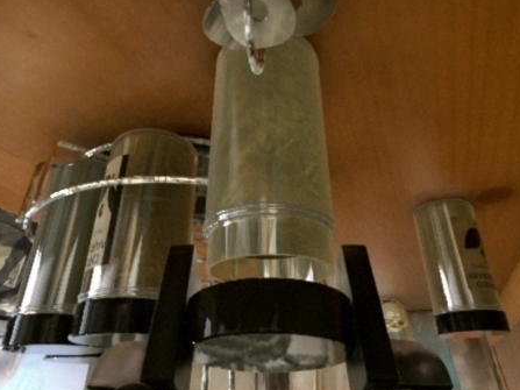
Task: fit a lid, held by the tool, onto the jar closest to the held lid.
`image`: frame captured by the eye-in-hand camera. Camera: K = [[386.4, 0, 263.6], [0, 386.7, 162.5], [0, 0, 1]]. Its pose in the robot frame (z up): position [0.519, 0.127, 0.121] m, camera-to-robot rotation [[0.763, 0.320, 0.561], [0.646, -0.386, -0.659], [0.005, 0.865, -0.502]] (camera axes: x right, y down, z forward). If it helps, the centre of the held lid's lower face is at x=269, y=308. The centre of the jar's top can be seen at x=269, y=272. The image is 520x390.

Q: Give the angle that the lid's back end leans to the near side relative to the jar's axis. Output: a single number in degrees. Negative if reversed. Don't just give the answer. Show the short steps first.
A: If it were straight, the lid would be seen about 80° from end-on
It's seen about 72° from end-on
Its back end leans 80 - 72 = 8° to the near side, so its leading end points to the far side
Final answer: 8
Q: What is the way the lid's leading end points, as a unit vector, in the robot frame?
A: [0.10, -0.10, -0.99]
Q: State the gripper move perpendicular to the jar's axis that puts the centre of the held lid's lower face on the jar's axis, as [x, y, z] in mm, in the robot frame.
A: [6.6, -7.1, 0.0]
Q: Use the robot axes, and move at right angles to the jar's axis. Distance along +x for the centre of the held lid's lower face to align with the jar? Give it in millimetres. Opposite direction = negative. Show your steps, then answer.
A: Move right ≈ 0.3 mm, along [0.75, 0.66, 0.00]
Move to the far side ≈ 9.7 mm, along [0.66, -0.75, 0.00]
x: 0.3 × 0.75 + 9.7 × 0.66 = 6.6 mm
Final answer: 6.6
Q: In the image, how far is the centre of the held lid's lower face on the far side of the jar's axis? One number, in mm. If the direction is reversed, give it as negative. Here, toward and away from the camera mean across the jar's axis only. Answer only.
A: -9.7
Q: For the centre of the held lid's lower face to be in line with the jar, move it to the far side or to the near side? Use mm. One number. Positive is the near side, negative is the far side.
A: -9.7
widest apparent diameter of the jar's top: 129 px
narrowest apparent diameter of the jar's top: 33 px
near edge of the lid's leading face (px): x=268, y=276
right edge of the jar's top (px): x=334, y=272
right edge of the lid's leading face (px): x=350, y=307
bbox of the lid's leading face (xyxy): [187, 276, 350, 330]
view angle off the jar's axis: 76 degrees
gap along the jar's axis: 12.2 mm
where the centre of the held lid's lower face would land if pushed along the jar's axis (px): x=268, y=264
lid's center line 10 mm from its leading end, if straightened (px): x=269, y=347
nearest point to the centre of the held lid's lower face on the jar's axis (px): x=270, y=313
